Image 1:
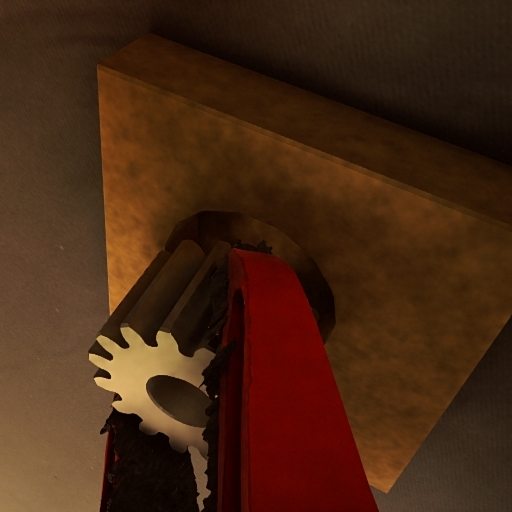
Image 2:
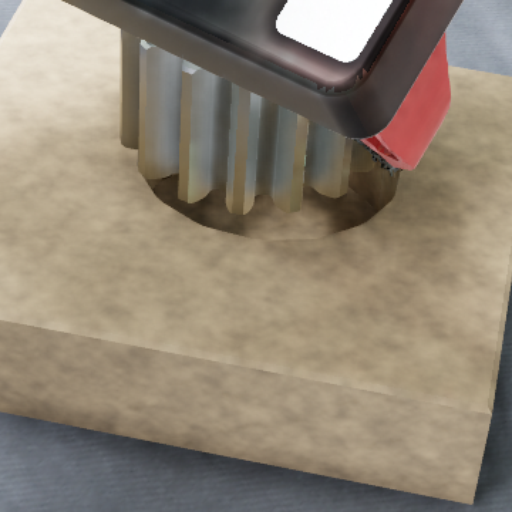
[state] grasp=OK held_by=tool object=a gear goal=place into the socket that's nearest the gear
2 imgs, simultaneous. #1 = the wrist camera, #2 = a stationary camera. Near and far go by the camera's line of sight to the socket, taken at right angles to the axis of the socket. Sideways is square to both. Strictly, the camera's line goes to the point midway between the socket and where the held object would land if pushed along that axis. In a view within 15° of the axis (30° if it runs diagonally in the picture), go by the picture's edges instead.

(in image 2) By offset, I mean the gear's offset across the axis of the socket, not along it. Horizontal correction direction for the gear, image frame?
right

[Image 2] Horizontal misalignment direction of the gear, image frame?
left

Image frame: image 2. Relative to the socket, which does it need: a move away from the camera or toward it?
toward

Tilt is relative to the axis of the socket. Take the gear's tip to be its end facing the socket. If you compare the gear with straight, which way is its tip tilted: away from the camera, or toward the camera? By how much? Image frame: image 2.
Away from the camera, 4.3 degrees

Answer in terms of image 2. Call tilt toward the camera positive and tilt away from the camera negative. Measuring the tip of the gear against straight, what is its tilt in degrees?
-4.3°
